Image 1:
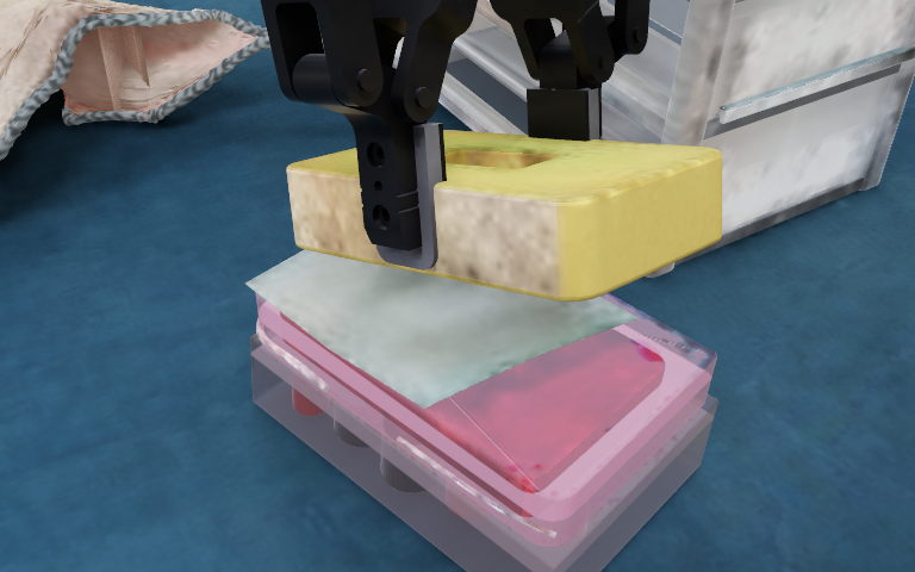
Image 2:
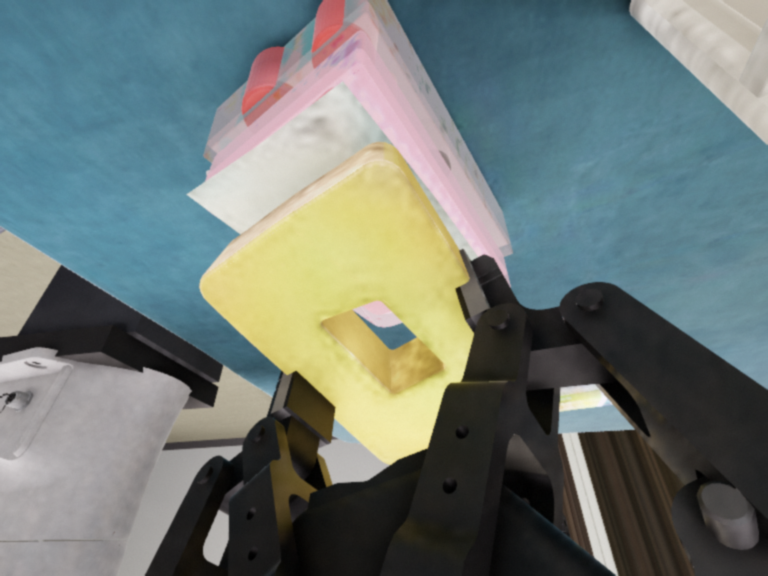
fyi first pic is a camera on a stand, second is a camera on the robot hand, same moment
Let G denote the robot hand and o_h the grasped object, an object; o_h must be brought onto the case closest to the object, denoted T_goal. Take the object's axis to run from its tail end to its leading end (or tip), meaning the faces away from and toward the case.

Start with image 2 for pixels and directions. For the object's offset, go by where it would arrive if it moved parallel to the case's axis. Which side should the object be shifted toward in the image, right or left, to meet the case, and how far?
Left, 5.9 mm
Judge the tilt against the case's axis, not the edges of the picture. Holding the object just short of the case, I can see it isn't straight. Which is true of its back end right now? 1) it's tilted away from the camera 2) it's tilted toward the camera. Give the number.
2
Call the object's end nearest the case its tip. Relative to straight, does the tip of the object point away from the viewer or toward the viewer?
away
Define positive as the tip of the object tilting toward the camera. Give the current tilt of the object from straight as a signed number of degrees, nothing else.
-24
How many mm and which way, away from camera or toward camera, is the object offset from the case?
1.4 mm away from the camera.
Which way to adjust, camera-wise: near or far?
Near.
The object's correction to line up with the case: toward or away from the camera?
Toward
